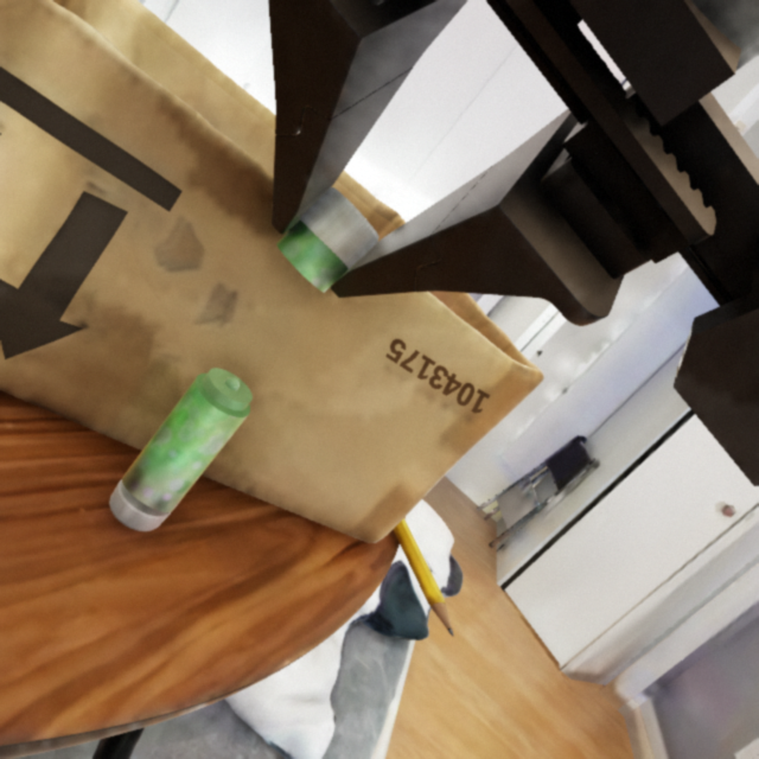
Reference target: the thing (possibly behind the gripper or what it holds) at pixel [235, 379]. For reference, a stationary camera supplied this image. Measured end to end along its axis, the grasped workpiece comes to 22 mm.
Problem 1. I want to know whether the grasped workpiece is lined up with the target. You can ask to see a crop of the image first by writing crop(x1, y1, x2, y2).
crop(180, 150, 480, 450)
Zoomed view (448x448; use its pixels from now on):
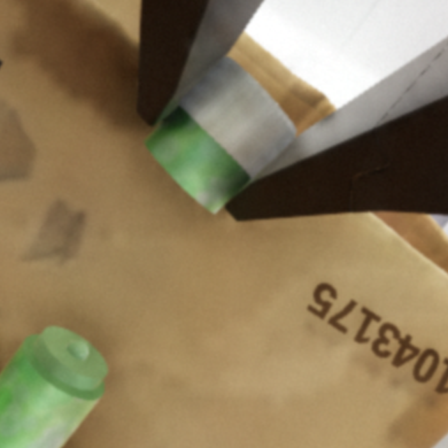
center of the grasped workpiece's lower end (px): (179, 177)
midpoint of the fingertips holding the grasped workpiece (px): (190, 152)
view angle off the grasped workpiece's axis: 84°
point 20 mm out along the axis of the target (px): (142, 268)
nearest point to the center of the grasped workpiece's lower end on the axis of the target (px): (199, 198)
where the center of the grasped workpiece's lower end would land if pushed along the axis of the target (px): (64, 323)
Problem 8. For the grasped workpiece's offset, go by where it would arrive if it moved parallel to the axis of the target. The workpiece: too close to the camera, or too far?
Too far
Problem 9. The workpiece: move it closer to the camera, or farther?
Closer
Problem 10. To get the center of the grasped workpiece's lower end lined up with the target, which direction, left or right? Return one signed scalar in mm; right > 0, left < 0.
+5.1
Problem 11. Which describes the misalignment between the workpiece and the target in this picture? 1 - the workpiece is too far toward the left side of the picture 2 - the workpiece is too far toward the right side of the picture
1
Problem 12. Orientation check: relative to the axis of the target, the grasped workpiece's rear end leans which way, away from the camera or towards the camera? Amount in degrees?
7° away
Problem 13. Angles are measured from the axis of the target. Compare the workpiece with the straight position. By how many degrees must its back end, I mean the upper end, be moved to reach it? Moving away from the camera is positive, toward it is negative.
-7°
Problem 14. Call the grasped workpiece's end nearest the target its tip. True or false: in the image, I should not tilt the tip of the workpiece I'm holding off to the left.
True
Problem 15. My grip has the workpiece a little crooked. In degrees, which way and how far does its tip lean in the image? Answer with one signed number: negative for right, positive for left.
7°
